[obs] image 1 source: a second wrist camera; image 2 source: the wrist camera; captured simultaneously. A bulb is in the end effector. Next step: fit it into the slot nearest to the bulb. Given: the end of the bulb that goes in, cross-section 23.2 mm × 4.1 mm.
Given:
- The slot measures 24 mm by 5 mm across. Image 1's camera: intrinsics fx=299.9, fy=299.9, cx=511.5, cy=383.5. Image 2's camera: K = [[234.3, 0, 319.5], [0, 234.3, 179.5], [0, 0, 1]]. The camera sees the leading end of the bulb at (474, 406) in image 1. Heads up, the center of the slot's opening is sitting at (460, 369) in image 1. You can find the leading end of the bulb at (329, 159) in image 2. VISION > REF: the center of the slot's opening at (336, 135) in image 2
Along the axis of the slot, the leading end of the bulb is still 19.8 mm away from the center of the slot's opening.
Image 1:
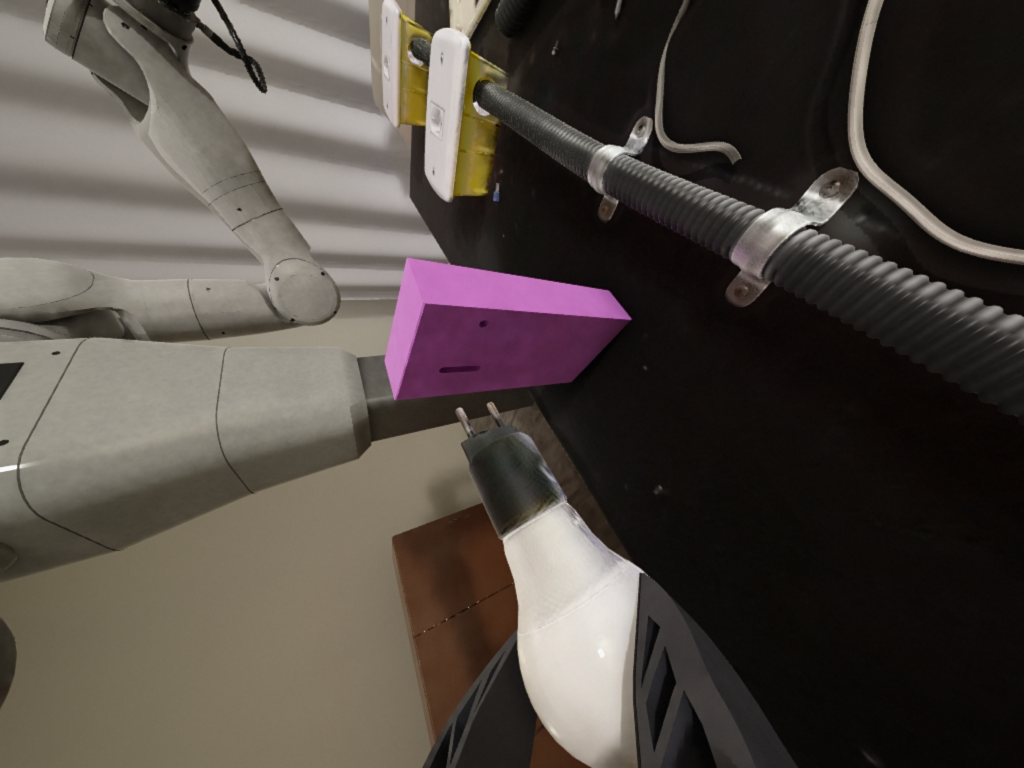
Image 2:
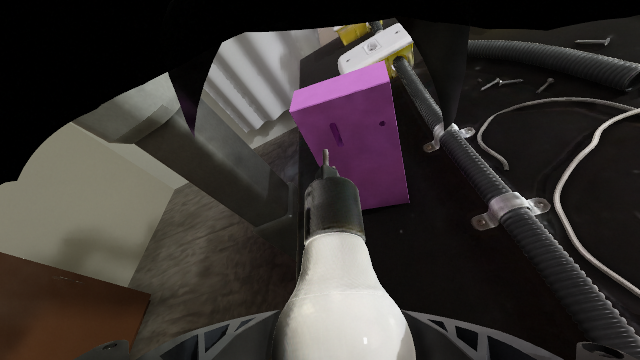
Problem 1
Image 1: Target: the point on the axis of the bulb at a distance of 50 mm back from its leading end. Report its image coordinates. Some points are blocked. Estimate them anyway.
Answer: (520, 494)

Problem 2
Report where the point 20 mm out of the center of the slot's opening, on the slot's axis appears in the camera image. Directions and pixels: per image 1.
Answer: (473, 400)

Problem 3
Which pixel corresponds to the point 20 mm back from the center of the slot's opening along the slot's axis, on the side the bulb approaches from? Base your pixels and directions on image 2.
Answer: (336, 154)

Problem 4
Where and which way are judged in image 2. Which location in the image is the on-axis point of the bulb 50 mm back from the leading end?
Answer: (333, 222)

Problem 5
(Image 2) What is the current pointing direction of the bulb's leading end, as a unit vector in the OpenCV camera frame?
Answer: [-0.03, -0.79, 0.61]

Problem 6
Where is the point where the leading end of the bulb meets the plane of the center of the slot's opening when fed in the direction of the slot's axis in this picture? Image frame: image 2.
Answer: (330, 140)

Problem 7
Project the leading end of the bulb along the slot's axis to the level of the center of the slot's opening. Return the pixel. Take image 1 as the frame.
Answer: (462, 376)

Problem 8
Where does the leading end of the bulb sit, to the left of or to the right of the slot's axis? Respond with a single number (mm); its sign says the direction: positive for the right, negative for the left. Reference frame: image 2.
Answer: -4.9

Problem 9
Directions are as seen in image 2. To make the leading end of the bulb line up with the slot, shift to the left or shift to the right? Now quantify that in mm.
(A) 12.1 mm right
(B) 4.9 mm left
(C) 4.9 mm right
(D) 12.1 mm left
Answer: C

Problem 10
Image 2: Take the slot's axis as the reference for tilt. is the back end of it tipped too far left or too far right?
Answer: right

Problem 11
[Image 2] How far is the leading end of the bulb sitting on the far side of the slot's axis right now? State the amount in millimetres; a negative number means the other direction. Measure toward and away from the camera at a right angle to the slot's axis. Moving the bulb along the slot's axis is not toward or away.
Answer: 5.3

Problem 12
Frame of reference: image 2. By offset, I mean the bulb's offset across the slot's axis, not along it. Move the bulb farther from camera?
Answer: No

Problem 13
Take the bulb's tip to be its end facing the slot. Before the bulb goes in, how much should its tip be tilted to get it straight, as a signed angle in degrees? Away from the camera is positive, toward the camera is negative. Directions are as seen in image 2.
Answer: +2°

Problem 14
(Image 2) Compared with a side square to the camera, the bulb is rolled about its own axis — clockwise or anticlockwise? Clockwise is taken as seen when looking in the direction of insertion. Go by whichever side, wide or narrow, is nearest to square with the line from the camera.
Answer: anticlockwise

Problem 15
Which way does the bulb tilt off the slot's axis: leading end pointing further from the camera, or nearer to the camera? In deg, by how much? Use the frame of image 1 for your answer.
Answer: further, 1°
